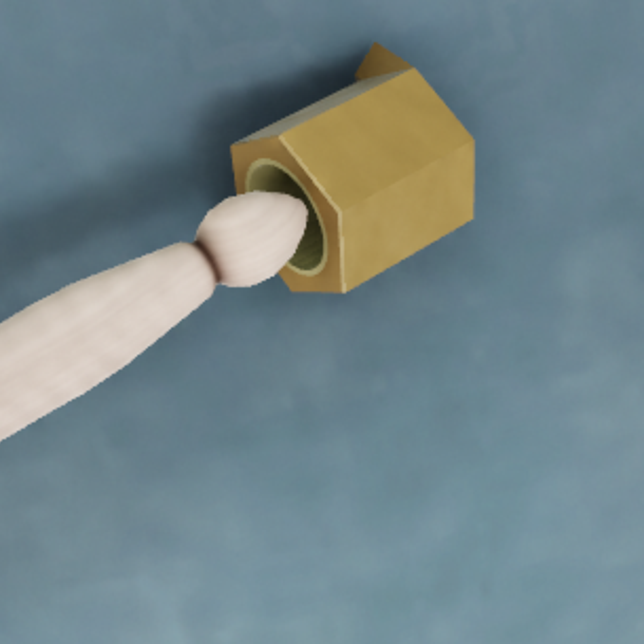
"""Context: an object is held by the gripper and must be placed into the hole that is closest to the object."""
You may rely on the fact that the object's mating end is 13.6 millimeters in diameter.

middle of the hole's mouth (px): (285, 217)
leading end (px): (304, 205)
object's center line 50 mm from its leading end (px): (38, 363)
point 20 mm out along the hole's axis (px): (189, 269)
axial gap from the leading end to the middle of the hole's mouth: 0.3 mm
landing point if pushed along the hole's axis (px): (305, 205)
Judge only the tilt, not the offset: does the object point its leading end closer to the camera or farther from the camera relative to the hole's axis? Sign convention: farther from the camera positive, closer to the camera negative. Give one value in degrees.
-6
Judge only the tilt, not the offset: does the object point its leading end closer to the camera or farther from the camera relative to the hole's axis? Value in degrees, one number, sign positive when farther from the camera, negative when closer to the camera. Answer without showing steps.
-6
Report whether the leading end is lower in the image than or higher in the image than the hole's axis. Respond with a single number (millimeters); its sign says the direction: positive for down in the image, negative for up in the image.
-0.3
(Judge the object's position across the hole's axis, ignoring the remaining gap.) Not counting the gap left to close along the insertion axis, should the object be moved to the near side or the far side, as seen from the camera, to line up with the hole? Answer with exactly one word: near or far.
far
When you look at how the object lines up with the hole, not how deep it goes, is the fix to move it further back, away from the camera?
Yes
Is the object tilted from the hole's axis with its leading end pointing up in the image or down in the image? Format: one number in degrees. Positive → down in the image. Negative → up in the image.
-2
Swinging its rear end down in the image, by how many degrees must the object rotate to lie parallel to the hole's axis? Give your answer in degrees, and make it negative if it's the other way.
-2
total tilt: 6 deg
